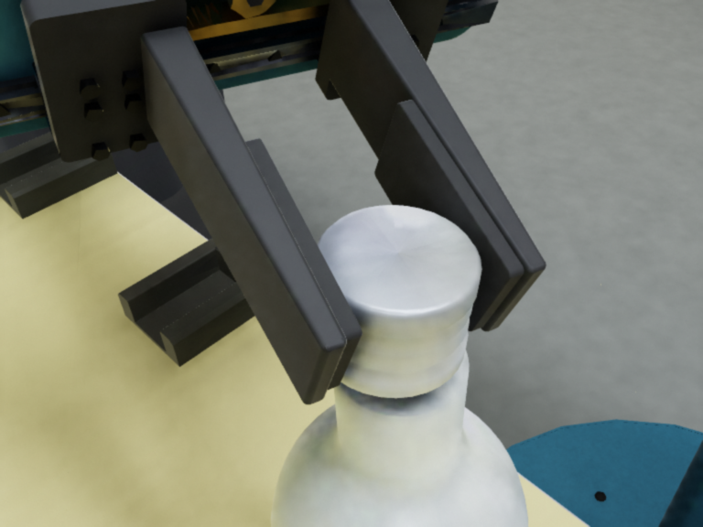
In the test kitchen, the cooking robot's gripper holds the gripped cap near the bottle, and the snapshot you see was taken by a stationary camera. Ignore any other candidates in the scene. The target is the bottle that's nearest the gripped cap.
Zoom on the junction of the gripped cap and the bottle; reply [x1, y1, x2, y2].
[280, 180, 540, 440]
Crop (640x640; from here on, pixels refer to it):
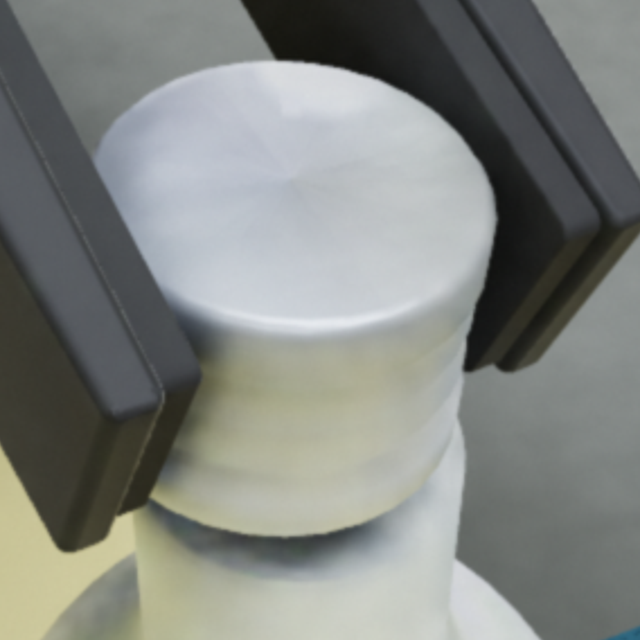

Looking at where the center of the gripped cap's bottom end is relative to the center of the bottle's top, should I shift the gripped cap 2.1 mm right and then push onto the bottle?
No. Swing the gripped cap's rear end 4° left, pivoting on its lower end. Then make that move, and guide it straight on.

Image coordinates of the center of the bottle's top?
[295, 446]

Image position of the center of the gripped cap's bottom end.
[268, 395]

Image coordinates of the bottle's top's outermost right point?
[466, 448]

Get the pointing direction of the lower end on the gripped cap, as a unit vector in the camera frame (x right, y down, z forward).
[-0.03, 0.74, 0.67]

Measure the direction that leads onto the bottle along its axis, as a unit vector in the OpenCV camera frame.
[0.04, 0.74, 0.68]

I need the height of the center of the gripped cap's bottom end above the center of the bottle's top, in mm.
6.6

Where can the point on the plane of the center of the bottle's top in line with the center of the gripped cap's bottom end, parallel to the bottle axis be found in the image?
[268, 450]

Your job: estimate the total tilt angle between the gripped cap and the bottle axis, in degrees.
4
